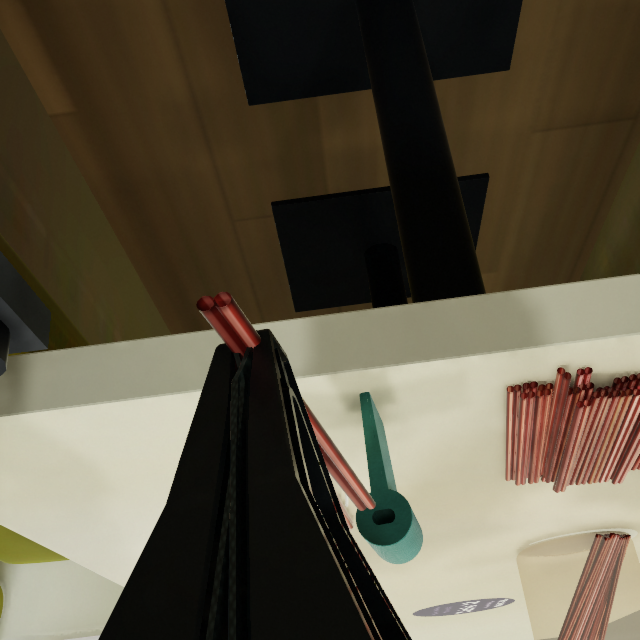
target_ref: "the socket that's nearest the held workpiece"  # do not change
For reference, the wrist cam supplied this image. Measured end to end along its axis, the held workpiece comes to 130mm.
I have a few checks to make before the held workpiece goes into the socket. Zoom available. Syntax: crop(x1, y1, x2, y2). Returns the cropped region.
crop(330, 470, 430, 570)
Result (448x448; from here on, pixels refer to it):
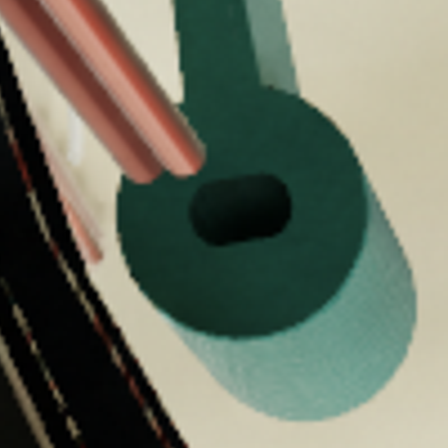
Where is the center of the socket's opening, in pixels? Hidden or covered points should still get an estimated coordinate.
(240, 209)
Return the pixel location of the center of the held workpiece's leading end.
(163, 159)
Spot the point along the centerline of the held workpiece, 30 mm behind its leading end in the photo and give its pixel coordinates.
(72, 37)
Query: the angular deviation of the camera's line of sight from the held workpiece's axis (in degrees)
17.5°
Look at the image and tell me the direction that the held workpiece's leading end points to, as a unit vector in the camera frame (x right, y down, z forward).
[0.24, 0.46, 0.85]
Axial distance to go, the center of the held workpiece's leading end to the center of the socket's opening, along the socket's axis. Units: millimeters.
Unclear when looking along the axis: about 8 to 35 mm. A look from the side would help.
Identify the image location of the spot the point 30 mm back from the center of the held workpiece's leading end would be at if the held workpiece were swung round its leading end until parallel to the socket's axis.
(81, 43)
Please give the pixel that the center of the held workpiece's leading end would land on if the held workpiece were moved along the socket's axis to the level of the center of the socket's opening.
(230, 253)
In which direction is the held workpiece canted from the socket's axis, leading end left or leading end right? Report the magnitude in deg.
Right, 1.1°
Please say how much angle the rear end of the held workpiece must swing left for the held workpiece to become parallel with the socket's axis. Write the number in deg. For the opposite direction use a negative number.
-1.1
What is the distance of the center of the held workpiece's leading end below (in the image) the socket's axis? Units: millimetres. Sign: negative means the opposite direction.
3.3
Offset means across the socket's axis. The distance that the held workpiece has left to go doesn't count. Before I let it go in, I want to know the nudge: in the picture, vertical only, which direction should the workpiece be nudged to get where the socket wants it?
Up
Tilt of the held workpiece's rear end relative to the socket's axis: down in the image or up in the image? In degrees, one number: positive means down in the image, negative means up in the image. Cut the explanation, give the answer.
-0.8
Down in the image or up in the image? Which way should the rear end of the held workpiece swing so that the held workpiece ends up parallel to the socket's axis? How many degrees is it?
Down, 0.8°
